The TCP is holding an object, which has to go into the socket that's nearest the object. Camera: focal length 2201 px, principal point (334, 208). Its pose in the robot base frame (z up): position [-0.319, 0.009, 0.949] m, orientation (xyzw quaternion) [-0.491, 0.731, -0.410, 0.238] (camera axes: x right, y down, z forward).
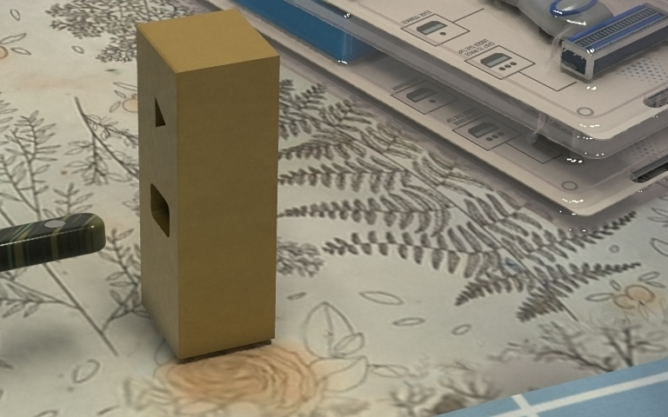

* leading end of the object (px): (102, 229)
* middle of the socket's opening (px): (160, 210)
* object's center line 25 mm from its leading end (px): (12, 247)
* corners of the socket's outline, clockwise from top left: (150, 179), (169, 205), (169, 240), (150, 214)
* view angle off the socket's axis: 73.0°
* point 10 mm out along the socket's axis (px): (124, 216)
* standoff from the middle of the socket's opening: 16.8 mm
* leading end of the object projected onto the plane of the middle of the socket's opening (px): (162, 218)
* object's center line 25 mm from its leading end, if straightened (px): (12, 247)
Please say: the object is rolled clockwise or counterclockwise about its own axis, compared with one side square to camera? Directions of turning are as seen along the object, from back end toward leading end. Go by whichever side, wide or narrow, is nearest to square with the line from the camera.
clockwise
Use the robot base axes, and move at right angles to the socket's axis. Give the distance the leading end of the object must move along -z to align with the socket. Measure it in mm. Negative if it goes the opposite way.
-1.5
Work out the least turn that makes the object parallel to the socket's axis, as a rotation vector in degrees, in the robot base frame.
[0, 0, -1]
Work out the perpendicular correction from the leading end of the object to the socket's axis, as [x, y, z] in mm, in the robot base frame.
[1.8, 0.0, 1.5]
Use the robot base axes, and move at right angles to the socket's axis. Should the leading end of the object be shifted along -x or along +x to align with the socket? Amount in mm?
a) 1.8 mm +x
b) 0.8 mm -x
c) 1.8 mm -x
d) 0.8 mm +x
a
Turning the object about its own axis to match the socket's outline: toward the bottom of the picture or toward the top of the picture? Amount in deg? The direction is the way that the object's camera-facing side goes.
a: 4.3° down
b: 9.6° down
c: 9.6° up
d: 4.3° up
b
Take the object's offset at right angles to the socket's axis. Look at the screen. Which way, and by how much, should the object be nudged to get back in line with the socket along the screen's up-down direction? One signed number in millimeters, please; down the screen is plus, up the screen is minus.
-2.3 mm
